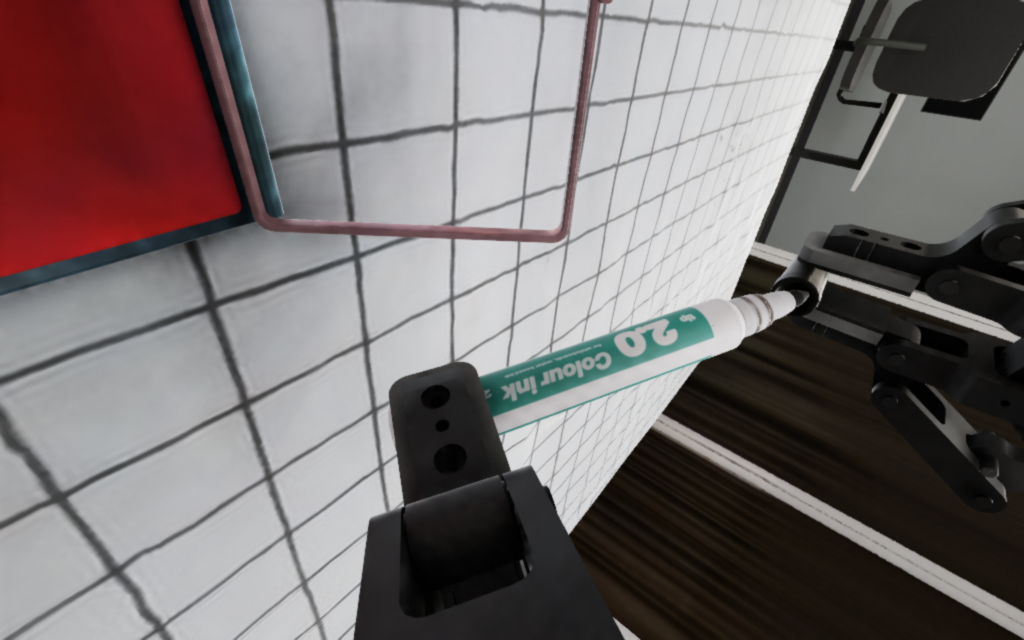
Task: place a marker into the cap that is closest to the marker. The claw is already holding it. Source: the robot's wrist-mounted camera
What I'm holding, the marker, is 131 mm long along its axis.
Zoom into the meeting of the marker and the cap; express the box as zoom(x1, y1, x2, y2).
zoom(720, 170, 930, 380)
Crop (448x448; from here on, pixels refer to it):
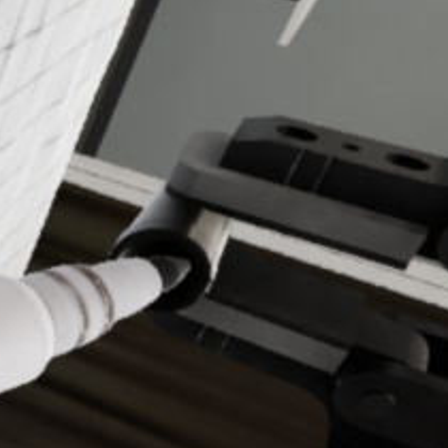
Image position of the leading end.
[186, 264]
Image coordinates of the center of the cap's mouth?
[156, 273]
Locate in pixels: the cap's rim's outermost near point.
[173, 242]
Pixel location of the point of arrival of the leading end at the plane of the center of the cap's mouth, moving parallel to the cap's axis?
[218, 204]
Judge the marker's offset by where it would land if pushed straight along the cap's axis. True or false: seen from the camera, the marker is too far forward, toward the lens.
True
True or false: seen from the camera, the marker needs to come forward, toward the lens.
False
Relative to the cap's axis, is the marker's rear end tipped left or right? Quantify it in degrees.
left, 30°
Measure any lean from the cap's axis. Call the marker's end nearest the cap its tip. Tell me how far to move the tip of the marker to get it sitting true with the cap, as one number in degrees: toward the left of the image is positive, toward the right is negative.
30°
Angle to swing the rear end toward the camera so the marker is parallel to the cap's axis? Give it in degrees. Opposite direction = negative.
+13
